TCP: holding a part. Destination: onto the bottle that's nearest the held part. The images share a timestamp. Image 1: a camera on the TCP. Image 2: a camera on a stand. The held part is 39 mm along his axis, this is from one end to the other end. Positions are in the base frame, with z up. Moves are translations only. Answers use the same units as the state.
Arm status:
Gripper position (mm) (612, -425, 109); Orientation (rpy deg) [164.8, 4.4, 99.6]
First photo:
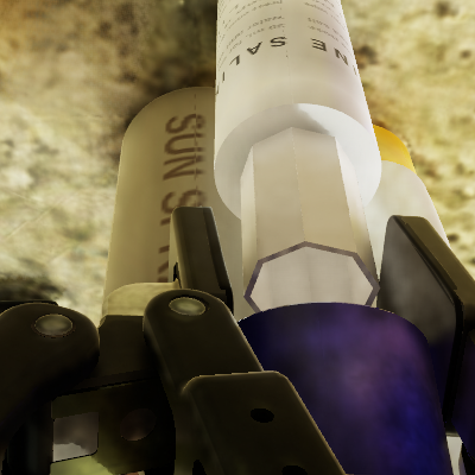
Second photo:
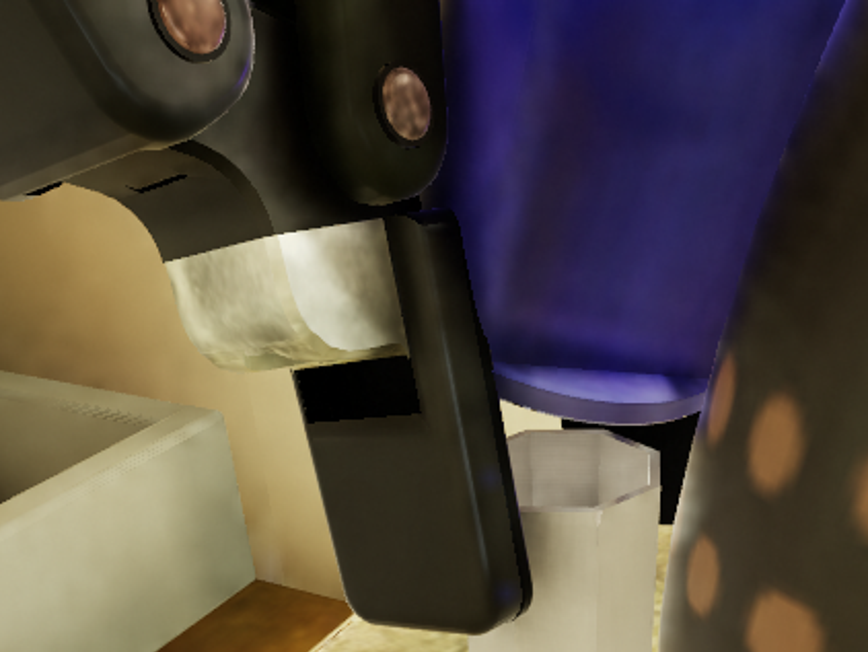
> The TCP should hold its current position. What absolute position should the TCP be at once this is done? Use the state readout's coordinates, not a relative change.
(612, -425, 109)
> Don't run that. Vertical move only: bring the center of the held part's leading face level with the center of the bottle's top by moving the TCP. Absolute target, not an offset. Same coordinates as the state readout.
(612, -425, 95)
